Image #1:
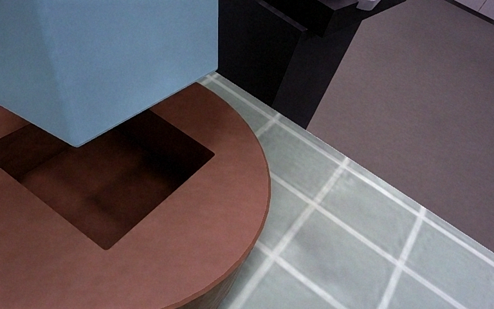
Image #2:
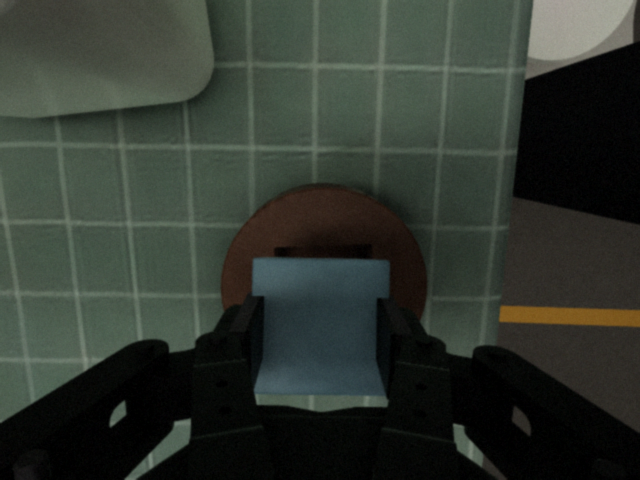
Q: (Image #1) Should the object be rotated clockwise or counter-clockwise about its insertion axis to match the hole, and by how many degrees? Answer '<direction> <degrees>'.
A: counter-clockwise 3
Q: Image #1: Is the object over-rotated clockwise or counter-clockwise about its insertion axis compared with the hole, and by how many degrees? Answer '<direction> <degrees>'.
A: clockwise 3
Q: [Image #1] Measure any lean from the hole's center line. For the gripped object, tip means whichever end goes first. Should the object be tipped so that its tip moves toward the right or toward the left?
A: Its tip should move toward the left.
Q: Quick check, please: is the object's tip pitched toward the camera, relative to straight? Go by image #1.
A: Yes
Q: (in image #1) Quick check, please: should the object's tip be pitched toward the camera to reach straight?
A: No
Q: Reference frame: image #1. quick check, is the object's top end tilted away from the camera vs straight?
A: yes
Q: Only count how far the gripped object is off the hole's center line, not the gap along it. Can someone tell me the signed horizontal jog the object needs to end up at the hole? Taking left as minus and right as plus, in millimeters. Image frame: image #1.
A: +4.6 mm
